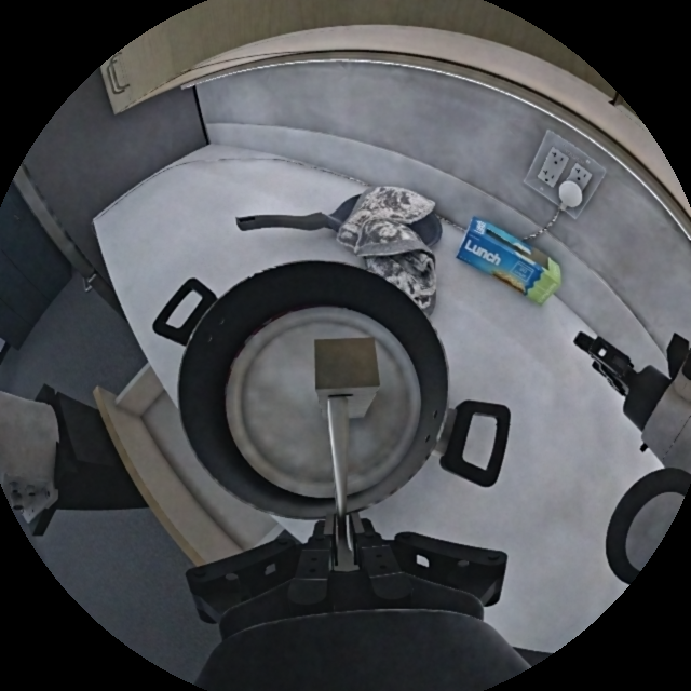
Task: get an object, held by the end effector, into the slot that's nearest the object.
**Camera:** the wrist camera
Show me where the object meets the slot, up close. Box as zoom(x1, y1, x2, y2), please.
zoom(260, 360, 380, 480)
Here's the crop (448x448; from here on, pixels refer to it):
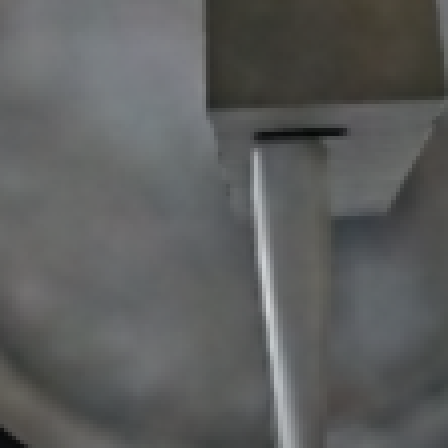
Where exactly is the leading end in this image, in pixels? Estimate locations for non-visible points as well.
x=288, y=137
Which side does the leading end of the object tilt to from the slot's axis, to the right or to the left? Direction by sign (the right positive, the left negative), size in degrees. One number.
+1
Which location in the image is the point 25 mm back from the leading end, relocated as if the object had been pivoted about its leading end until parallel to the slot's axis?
x=296, y=271
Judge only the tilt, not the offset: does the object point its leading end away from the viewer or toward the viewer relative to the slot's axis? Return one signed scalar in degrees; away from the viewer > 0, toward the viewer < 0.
-8
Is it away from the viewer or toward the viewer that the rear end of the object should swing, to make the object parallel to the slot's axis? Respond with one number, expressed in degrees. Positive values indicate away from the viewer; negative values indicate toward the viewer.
-8
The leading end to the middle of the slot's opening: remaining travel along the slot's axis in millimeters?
2 mm
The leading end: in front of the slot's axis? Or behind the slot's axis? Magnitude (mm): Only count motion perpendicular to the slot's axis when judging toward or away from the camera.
Can't tell exactly from this view: somewhere between 9 mm in front and 3 mm behind. I'd look again from closer, or from another side.
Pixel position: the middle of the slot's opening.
x=300, y=133
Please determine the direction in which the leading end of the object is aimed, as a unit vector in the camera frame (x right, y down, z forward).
[-0.04, -0.94, 0.33]
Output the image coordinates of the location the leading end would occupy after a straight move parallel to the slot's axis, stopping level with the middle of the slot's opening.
x=287, y=126
